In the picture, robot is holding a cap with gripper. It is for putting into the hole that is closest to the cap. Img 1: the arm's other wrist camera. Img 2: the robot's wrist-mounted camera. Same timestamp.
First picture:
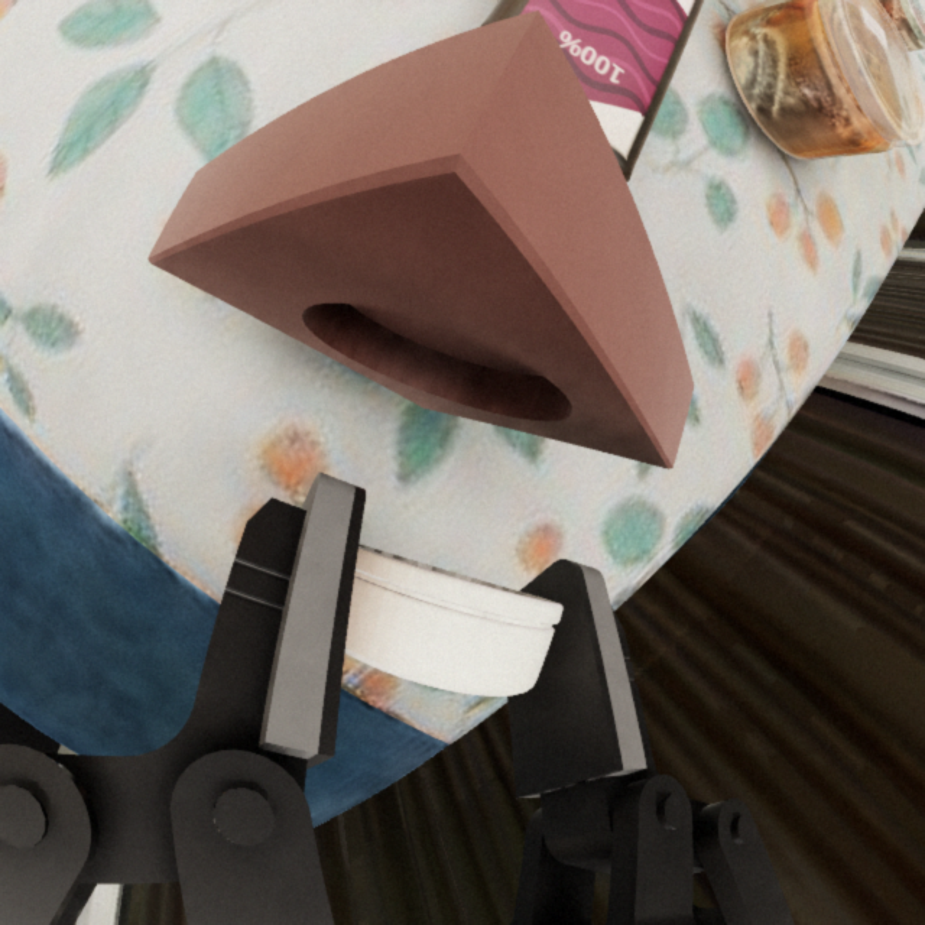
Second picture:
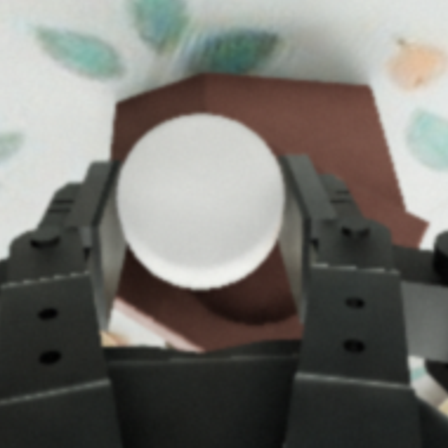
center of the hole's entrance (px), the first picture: [434, 369]
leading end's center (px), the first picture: [448, 572]
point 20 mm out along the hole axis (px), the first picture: [389, 494]
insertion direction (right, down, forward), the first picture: [0.33, -0.94, 0.06]
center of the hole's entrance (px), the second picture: [253, 244]
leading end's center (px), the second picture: [201, 206]
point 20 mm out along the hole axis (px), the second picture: [256, 216]
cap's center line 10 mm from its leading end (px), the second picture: [201, 195]
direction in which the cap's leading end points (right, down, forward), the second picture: [0.00, 0.35, 0.94]
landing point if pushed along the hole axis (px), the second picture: [206, 248]
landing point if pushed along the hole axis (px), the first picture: [508, 401]
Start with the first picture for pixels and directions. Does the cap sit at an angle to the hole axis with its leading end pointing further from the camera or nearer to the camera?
further
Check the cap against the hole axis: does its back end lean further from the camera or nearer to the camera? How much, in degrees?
nearer, 8.9 degrees
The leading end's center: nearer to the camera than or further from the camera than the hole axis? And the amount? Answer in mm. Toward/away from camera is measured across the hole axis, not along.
further, 3.8 mm
